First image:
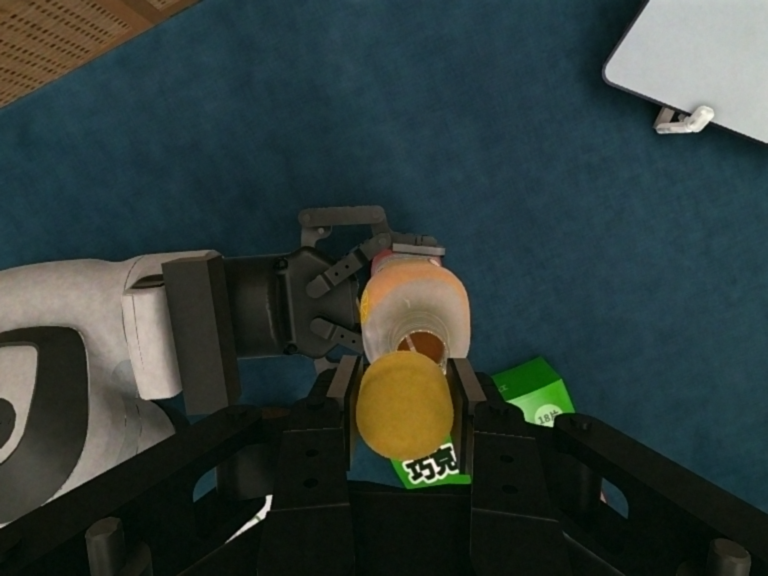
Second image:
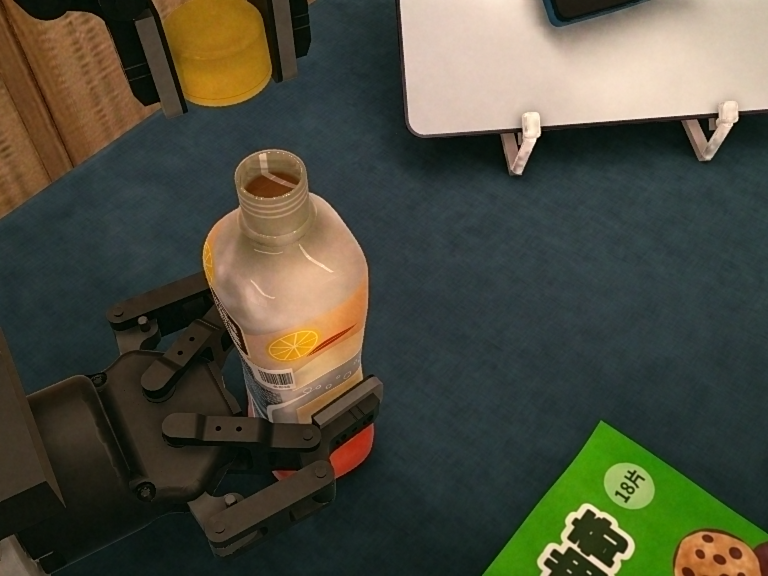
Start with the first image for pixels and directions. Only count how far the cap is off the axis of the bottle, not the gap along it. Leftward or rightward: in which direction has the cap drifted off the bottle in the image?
Leftward
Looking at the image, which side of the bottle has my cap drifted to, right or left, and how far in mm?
Left, 9 mm
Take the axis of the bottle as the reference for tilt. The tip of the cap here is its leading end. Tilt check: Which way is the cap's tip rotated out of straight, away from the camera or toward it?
The tip is rotated 2° away from the camera.
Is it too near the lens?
Yes
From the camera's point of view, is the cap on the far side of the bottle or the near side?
The near side
